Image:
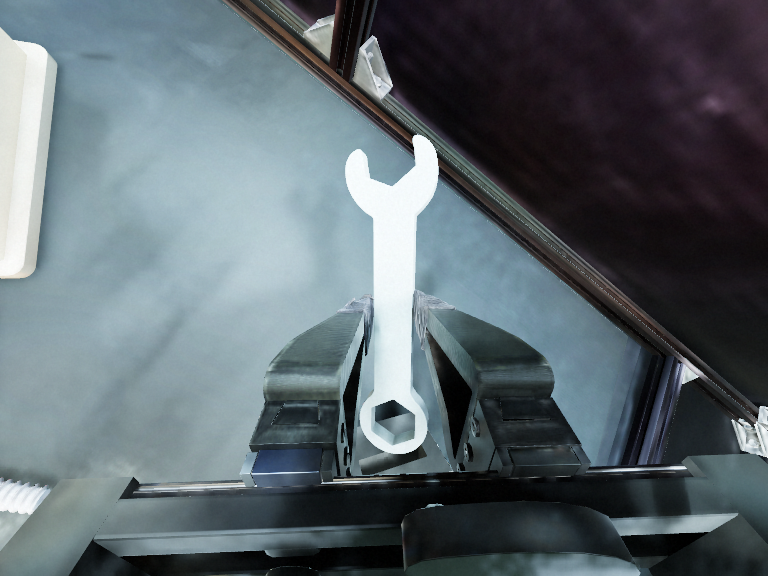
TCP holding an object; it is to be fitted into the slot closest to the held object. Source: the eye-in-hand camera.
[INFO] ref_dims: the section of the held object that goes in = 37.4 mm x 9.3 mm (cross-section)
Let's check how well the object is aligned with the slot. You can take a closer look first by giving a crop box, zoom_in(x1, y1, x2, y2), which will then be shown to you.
zoom_in(240, 190, 620, 570)
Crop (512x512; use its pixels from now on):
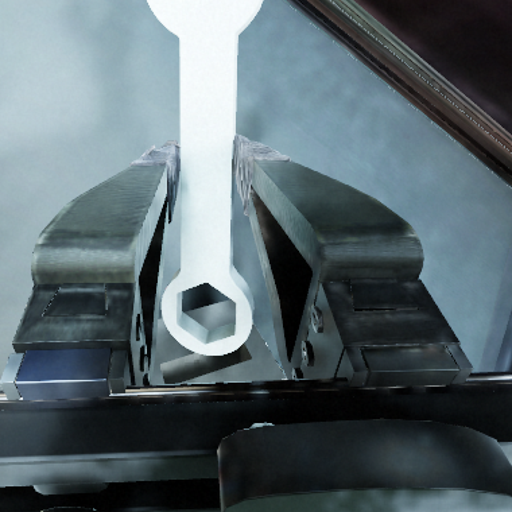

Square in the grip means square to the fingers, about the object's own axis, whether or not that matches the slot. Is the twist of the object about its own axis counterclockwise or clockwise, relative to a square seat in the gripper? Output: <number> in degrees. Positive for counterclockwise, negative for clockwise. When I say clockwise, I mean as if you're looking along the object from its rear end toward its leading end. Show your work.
Across its leading end, its midline runs from (190, 344) to (224, 350)
Square in the fingers, that would run from (189, 347) to (224, 347)
So it's rolled about 15° clockwise
Answer: -15

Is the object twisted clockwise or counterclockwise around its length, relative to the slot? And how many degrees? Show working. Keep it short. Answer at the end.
Across its leading end, its midline runs from (190, 344) to (224, 350)
Matched to the slot, that would run from (190, 351) to (223, 343)
So it's rolled about 33° clockwise
Answer: Clockwise, 33 degrees

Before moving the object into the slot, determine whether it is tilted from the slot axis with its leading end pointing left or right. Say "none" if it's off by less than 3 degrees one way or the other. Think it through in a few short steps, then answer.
Leading end at (207, 347)
50 mm back along its center line: (208, 235)
If it were straight, that would be at (209, 249)
The difference has a component of 1.3 px left
At about 2.59 px/mm, that's 1.3 / 2.59 = 0.5 mm
Its rear end leans asin(0.5 / 50) = 1° that way, so its leading end points right
Answer: none

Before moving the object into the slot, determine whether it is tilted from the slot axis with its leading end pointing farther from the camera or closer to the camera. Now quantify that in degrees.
Closer, 11 degrees
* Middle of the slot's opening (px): (206, 361)
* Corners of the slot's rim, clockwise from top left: (159, 364), (241, 338), (252, 358), (166, 387)
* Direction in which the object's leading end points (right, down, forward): [0.00, 0.99, 0.17]
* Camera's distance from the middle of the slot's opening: 18.9 cm
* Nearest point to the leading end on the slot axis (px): (206, 347)
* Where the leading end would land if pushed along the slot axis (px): (206, 361)
